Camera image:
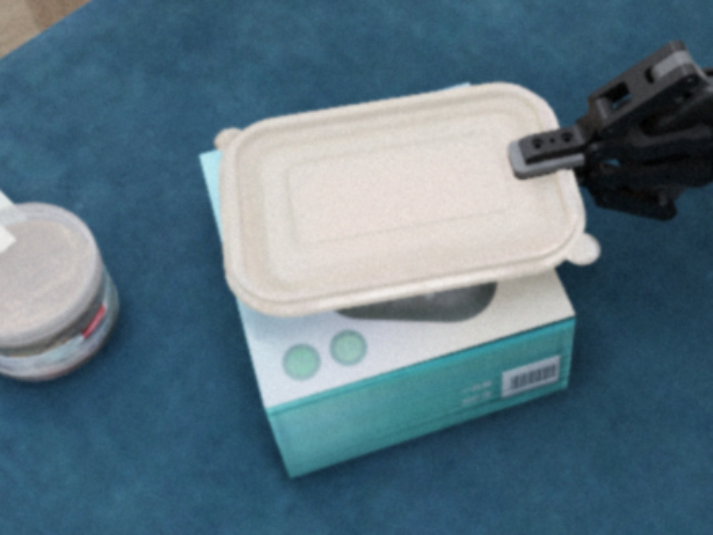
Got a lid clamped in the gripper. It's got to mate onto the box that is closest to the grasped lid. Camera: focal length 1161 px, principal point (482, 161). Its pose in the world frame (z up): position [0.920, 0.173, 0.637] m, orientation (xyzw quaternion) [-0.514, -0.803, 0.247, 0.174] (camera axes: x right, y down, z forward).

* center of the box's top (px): (377, 231)
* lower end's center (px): (398, 193)
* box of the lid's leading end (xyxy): [215, 78, 600, 328]
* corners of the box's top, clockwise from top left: (195, 154), (470, 81), (576, 314), (265, 414)
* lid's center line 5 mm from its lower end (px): (397, 187)
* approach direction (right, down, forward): [-0.03, 0.57, 0.82]
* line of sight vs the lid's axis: 37°
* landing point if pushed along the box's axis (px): (400, 222)
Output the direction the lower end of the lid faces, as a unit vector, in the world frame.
[0.03, 0.07, -1.00]
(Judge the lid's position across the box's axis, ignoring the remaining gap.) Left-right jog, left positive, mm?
13 mm
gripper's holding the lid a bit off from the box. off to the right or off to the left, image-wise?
to the right
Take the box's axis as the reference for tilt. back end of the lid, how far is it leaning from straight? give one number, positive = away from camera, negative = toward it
+4°
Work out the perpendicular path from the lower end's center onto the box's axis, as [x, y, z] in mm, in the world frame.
[10.4, -8.5, 0.0]
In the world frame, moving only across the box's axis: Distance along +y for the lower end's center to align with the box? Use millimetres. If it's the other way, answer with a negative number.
-9
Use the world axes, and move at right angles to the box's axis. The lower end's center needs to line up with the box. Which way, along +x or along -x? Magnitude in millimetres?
10 mm +x
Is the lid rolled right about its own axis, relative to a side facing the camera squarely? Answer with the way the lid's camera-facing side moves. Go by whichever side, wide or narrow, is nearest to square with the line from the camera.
yes
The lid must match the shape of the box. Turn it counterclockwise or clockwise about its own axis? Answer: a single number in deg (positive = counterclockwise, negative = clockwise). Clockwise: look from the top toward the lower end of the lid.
9
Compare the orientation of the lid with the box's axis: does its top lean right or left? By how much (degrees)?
2° left
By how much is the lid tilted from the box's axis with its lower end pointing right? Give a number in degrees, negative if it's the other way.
2
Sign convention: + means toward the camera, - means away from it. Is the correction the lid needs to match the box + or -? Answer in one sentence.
The correction is +.
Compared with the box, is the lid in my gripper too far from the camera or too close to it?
It's too far from the camera.
